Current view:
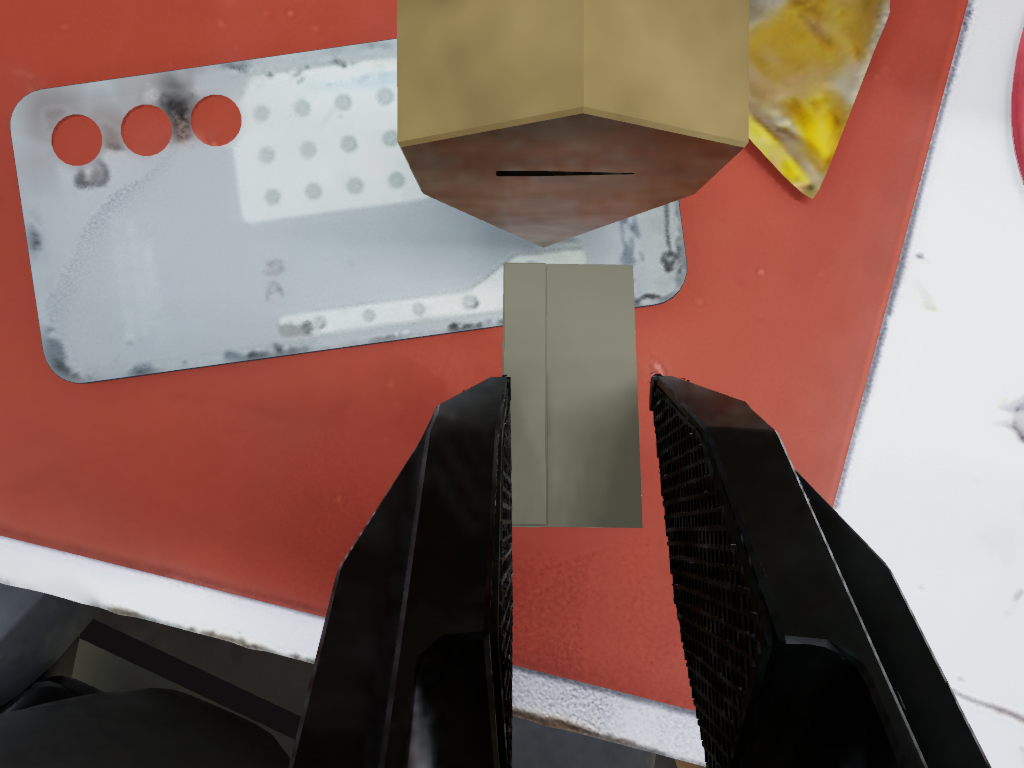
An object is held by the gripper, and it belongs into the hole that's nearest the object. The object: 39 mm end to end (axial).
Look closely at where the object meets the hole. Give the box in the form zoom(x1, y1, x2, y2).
zoom(280, 60, 840, 620)
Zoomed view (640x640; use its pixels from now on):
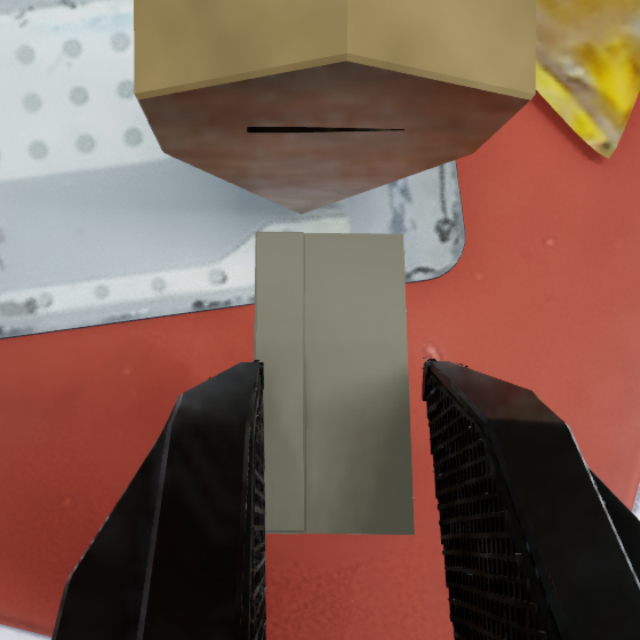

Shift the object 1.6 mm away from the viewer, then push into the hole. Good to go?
No. Swing the object's rear end 16° away from the viewer, pivoting on its leading end. Then make that move, and slide it straight in.

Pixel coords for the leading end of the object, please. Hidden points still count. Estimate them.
(329, 233)

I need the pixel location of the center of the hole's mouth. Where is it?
(326, 129)

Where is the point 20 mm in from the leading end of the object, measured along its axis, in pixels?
(331, 380)

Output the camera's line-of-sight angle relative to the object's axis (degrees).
66°

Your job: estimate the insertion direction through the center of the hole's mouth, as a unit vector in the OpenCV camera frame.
[0.00, -1.00, -0.02]

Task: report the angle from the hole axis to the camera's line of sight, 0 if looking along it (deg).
75°

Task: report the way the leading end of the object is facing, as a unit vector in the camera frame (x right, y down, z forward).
[0.01, -0.97, 0.26]

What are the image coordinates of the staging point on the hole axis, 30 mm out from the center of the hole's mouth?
(325, 354)

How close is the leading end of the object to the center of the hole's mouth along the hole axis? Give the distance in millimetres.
14.0 mm

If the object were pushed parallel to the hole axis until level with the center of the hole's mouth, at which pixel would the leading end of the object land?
(329, 126)
